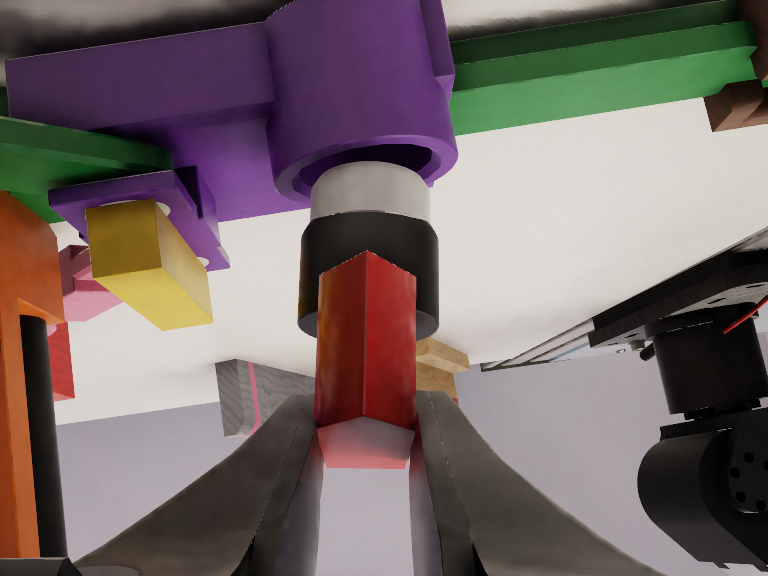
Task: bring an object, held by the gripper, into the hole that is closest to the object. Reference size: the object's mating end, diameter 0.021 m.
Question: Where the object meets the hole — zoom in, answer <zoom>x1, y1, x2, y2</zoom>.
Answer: <zoom>140, 90, 600, 550</zoom>
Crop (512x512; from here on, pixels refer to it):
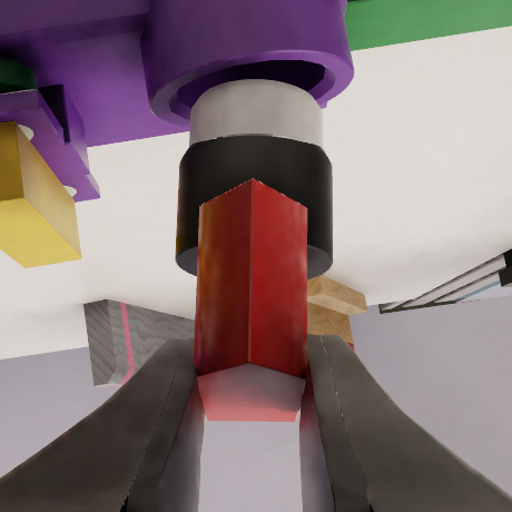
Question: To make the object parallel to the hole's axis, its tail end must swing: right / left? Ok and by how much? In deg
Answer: right, 10.0°
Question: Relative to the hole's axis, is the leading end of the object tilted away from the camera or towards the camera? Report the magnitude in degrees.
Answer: away, 7.8°
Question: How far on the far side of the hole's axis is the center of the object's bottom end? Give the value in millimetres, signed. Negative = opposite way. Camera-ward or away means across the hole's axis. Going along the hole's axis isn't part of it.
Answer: -4
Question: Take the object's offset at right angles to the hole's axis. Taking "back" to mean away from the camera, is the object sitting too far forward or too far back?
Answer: too far forward
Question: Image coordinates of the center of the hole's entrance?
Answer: [252, 93]
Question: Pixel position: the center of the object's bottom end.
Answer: [257, 105]
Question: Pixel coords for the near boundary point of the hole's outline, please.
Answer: [247, 64]
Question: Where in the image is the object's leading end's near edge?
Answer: [253, 75]
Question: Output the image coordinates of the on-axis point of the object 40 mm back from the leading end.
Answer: [252, 353]
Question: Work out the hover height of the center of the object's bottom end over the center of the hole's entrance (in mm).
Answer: 4 mm
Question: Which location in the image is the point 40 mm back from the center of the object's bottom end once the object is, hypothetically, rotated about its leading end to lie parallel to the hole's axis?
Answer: [300, 354]
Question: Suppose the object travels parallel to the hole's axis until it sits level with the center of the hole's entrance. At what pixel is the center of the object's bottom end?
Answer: [253, 83]
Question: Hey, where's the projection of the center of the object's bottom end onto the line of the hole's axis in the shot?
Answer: [256, 114]
